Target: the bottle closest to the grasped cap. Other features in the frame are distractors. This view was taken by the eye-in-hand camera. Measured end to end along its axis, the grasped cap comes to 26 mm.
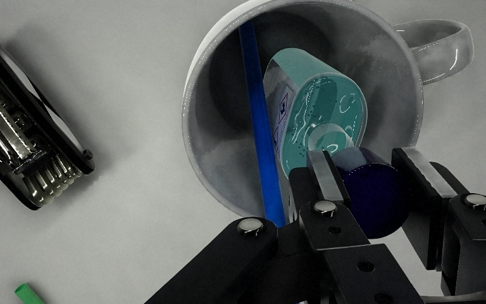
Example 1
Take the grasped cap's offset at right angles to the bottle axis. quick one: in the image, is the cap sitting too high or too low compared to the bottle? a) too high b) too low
b
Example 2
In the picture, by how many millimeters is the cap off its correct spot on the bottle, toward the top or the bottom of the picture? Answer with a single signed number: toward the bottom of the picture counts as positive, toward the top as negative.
+4.5 mm
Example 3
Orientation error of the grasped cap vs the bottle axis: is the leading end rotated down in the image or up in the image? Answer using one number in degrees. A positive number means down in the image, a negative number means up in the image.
7
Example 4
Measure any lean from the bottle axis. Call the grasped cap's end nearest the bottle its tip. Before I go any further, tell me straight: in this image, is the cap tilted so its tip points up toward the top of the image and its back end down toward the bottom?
No
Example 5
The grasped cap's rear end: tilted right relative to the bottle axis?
No
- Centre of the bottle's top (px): [326, 142]
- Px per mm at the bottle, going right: 2.6
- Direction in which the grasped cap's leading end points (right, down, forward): [0.00, -0.21, 0.98]
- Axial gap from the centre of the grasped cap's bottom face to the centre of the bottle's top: 26.5 mm
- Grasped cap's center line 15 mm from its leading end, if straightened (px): [367, 197]
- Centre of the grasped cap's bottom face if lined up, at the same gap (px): [345, 166]
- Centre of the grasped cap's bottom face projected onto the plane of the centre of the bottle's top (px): [333, 153]
